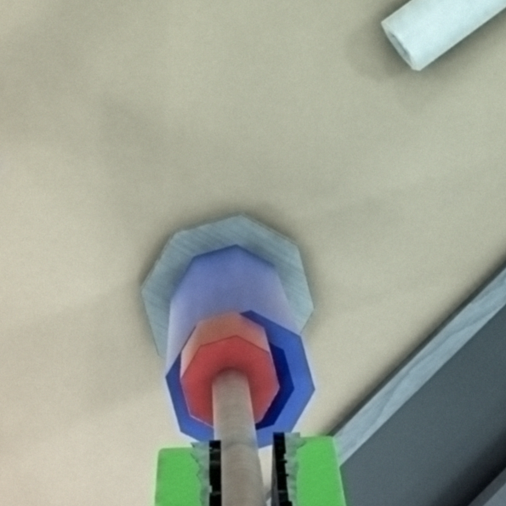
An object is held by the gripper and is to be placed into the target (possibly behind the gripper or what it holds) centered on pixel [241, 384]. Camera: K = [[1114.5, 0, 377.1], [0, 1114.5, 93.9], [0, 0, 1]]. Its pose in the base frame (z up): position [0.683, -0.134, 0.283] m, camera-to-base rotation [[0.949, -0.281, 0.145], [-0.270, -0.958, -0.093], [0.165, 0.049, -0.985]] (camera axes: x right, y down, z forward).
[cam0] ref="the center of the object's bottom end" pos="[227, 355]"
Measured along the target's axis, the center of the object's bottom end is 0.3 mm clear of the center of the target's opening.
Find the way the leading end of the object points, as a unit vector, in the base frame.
[0.00, -0.02, -1.00]
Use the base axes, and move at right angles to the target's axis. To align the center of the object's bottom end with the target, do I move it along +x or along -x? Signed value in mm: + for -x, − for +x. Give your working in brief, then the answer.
Move right ≈ 2.1 mm, along [0.99, -0.15, 0.00]
Move farther from the camera ≈ 6.7 mm, along [-0.15, -0.99, 0.00]
x: 2.1 × 0.99 + 6.7 × -0.15 = 1.1 mm
=> -1.1
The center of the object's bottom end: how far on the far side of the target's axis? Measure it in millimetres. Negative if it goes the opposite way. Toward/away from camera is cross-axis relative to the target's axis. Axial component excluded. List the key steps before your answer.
Leading end at [227, 355], target at [241, 384]
Gap along the axis ≈ 0.3 mm
Pushed straight in, it lands at [227, 355]
Its miss has a component of 30.8 px closer to the camera
Scale that way ≈ 4.57 px/mm
Offset = 30.8 / 4.57 = 6.7 mm
=> -6.7
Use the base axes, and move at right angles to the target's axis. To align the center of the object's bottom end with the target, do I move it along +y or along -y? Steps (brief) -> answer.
Move right ≈ 2.1 mm, along [0.99, -0.15, 0.00]
Move farther from the camera ≈ 6.7 mm, along [-0.15, -0.99, 0.00]
y: 2.1 × -0.15 + 6.7 × -0.99 = -6.9 mm
=> -y
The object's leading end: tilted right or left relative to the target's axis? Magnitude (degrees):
0°
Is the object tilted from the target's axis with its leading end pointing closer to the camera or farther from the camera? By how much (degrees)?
farther, 1°
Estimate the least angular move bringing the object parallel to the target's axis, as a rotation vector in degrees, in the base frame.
[1, 0, 0]
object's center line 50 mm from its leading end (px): [235, 434]
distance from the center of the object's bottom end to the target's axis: 7.1 mm
